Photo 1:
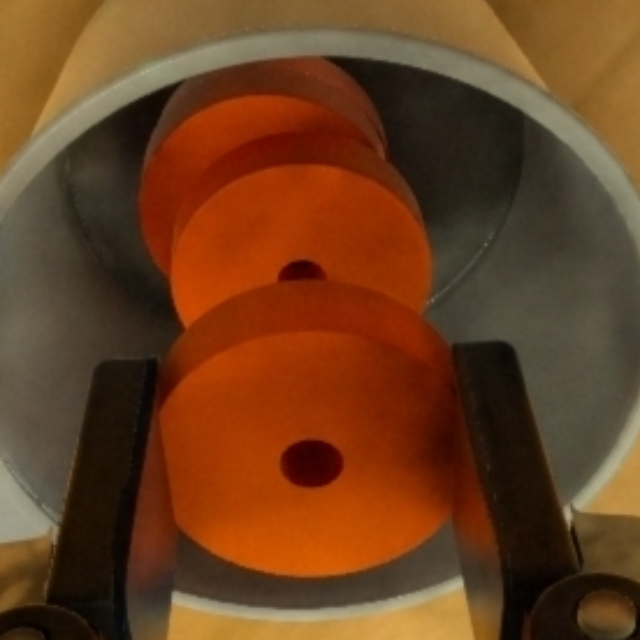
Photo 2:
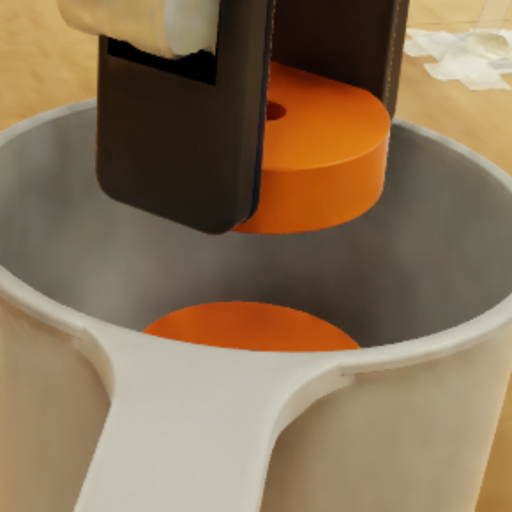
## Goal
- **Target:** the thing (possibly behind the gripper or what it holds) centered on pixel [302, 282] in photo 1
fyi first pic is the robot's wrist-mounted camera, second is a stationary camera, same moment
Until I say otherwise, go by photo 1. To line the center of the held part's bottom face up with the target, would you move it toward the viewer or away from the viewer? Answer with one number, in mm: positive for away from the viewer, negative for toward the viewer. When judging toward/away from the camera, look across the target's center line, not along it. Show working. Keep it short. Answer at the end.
Photo 1: leading end at (309, 408), target at (302, 282)
Photo 2: leading end at (256, 173), target at (251, 360)
Let g be the gap along the axis, d the offset away from photo 1's camera, and s the offset to the right in photo 1
s ≈ -0.2 mm
In photo 1 it looks 14.8 mm out along the axis: 0.53 g + 0.85 d = 14.8
In photo 2 it looks 26.6 mm out along the axis: 0.85 g - 0.26 d + 0.46 s = 26.6
Solving: g = 30.8 mm, d = -1.8 mm
So: 1.8

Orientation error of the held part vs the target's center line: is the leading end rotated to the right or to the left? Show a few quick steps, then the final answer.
Leading end at (309, 408)
10 mm back along its center line: (311, 464)
If it were straight, that would be at (314, 463)
The difference has a component of 2.8 px to the left
At about 8.99 px/mm, that's 2.8 / 8.99 = 0.3 mm
Its back end leans asin(0.3 / 10) = 2° that way, so its leading end points to the right
So: Right

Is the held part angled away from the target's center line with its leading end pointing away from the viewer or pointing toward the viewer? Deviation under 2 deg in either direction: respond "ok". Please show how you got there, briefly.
Leading end at (309, 408)
10 mm back along its center line: (311, 464)
If it were straight, that would be at (314, 463)
The difference has a component of 0.4 px away from the viewer
At about 6.81 px/mm, that's 0.4 / 6.81 = 0.1 mm
Its back end leans asin(0.1 / 10) = 1° that way, so its leading end points toward the viewer
So: ok
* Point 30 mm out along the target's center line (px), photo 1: (312, 417)
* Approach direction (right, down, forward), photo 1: [-0.04, -0.60, 0.80]
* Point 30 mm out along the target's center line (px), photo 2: (268, 181)
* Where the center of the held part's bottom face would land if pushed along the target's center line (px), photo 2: (239, 357)
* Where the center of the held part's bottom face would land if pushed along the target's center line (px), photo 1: (299, 271)
